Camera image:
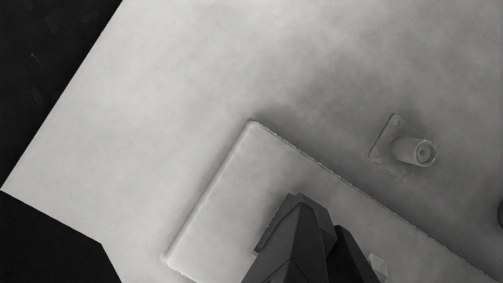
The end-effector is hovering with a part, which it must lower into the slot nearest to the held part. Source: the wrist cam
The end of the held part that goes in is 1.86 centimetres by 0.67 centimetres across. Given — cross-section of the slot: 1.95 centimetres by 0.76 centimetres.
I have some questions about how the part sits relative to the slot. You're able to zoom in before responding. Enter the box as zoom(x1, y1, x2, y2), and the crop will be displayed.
zoom(200, 140, 340, 280)
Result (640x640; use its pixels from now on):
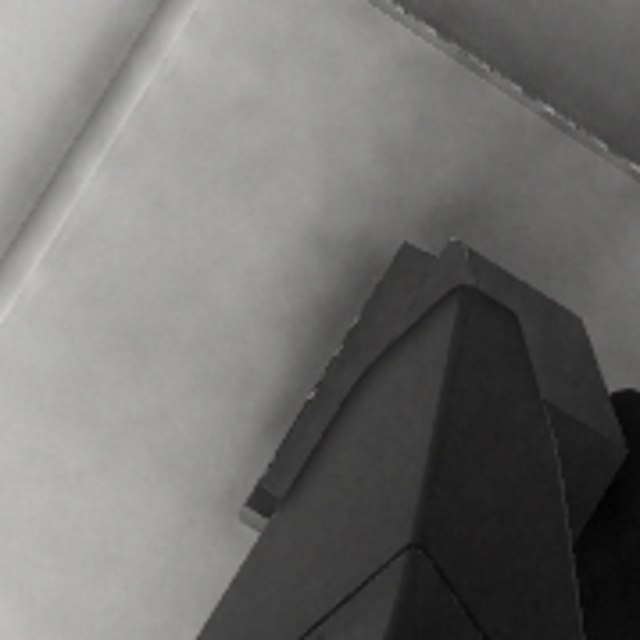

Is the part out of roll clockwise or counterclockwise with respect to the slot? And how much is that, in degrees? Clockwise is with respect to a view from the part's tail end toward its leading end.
1° counterclockwise

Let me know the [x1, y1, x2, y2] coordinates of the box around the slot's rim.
[238, 267, 475, 568]

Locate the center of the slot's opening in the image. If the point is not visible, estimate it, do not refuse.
[358, 418]

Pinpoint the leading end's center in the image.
[372, 385]

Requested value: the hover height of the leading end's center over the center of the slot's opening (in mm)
3

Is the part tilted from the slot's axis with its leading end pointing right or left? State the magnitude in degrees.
0°

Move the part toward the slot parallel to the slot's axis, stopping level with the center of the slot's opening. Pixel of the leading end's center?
[358, 376]

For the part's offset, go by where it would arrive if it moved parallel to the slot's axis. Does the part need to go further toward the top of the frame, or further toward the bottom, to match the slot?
Further toward the bottom

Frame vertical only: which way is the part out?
Toward the top
